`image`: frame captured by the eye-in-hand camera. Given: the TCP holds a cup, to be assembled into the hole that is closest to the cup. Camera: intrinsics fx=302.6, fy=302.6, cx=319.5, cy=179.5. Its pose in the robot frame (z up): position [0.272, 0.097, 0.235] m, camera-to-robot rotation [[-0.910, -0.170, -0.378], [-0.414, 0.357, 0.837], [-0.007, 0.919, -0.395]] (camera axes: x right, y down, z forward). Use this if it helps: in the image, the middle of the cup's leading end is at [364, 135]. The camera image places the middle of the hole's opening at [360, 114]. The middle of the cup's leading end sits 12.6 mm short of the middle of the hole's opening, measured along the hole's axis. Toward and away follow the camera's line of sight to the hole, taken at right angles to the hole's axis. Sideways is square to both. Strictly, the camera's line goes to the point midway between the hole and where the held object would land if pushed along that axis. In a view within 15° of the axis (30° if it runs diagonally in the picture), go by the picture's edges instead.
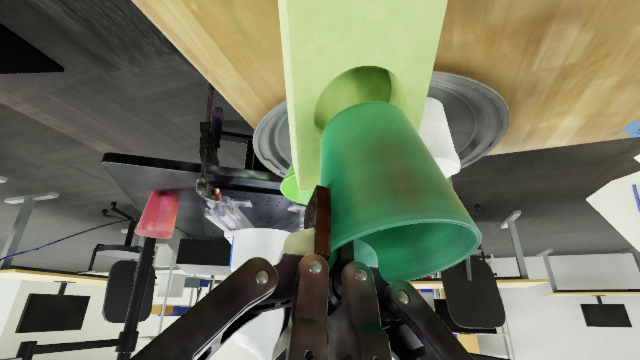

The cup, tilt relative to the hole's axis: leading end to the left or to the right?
Right

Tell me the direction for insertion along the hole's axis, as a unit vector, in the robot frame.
[0.00, 0.50, -0.87]

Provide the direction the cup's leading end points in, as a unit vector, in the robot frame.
[0.01, 0.25, -0.97]

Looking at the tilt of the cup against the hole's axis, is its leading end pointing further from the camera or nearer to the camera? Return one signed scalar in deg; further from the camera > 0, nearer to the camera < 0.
-9

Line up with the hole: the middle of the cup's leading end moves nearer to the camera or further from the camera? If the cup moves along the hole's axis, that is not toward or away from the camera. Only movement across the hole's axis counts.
Nearer

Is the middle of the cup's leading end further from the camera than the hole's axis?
Yes

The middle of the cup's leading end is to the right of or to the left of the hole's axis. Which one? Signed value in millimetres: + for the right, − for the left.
-5.1

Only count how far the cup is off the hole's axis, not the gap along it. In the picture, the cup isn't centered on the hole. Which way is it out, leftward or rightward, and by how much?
Leftward, 5.1 mm
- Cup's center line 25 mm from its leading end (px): [372, 165]
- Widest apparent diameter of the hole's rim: 100 px
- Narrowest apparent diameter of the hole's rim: 82 px
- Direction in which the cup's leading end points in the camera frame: [-0.11, -0.80, 0.59]
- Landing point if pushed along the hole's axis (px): [358, 125]
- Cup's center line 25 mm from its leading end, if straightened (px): [378, 157]
